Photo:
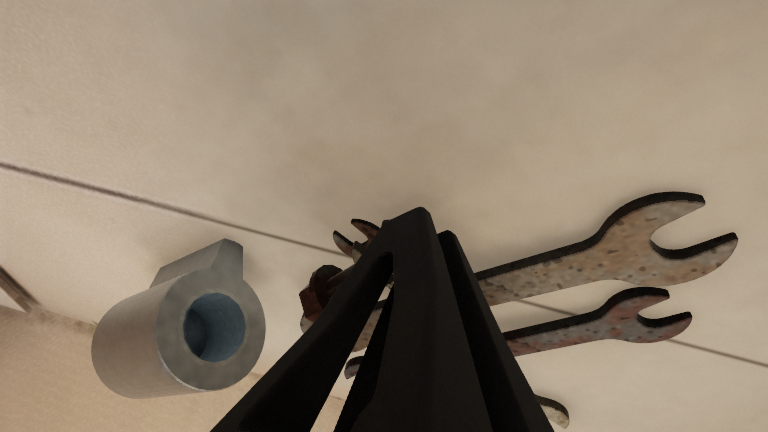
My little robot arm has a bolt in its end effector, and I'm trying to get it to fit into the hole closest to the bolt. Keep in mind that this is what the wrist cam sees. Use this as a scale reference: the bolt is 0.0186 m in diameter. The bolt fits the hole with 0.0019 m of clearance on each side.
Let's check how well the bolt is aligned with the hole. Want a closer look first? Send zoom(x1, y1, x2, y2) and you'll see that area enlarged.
zoom(130, 152, 410, 432)
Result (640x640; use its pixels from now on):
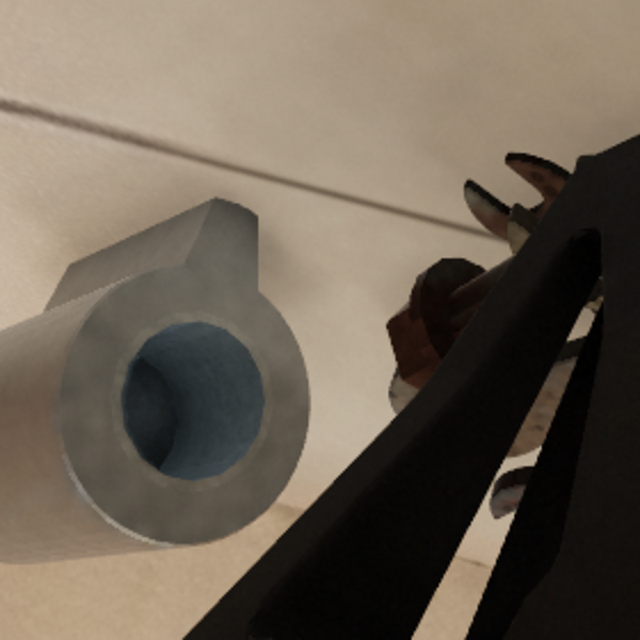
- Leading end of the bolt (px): (429, 350)
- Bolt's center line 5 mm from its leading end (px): (454, 335)
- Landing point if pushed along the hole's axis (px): (267, 391)
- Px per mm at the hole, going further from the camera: 6.3

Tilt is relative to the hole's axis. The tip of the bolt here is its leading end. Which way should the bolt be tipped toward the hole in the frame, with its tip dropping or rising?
rising

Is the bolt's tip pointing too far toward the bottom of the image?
Yes
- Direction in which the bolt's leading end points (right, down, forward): [-0.73, 0.48, 0.48]

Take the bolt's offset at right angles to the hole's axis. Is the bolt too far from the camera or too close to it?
Too far from the camera, by 12 mm.

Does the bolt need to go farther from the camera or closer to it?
Closer to the camera, by 12 mm.
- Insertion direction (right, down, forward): [-0.75, 0.28, 0.59]

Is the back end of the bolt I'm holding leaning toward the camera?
No.

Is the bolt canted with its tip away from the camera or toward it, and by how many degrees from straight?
Tip toward the camera, 5°
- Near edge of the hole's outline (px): (121, 418)
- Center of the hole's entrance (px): (196, 399)
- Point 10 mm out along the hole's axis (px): (235, 389)
